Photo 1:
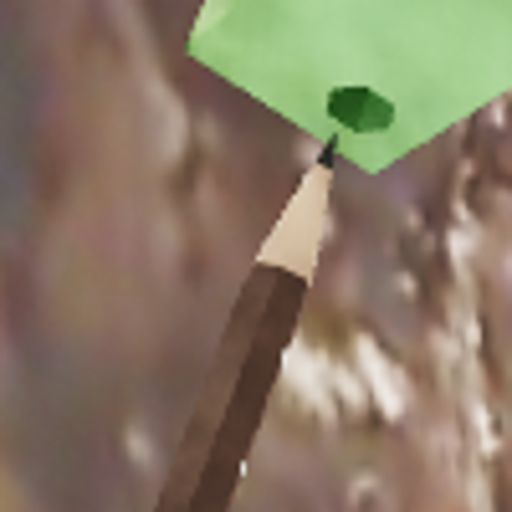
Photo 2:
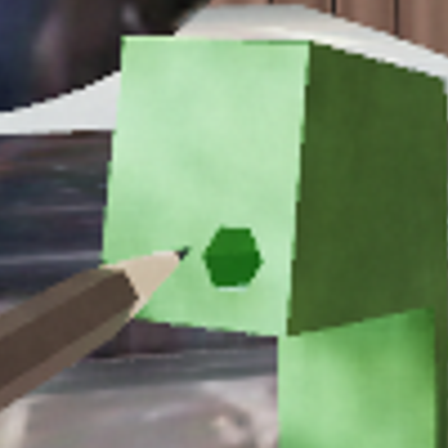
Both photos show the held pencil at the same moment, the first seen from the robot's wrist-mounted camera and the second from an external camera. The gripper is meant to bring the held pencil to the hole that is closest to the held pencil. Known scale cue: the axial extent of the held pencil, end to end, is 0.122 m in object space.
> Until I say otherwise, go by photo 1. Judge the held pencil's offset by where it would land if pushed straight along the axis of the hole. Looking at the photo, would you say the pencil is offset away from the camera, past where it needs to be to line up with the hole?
No
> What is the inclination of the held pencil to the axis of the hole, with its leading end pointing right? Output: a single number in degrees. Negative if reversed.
3
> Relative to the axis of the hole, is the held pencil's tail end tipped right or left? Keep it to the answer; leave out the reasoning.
left
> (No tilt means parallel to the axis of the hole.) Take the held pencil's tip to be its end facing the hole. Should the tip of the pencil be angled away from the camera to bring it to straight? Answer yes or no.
yes
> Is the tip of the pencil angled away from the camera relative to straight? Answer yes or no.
no
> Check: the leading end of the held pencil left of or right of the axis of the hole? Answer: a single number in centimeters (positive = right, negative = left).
-0.2
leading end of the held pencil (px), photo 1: (335, 135)
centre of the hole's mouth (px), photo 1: (360, 109)
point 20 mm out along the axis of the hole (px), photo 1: (313, 260)
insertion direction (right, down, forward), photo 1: [0.27, -0.80, 0.53]
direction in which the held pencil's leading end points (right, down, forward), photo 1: [0.34, -0.89, 0.30]
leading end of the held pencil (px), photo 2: (188, 249)
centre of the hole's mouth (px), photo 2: (232, 258)
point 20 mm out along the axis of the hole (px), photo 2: (135, 266)
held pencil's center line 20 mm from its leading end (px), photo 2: (90, 308)
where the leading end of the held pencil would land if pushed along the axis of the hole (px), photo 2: (215, 247)
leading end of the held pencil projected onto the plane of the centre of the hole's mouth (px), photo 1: (348, 93)
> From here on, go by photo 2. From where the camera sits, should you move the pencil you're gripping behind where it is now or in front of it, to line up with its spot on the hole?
In front
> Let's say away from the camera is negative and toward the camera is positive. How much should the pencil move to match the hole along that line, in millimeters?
+2 mm
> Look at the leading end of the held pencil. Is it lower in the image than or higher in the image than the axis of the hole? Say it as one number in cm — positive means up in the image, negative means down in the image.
0.1
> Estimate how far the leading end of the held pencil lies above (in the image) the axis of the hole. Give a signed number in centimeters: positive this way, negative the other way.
0.1
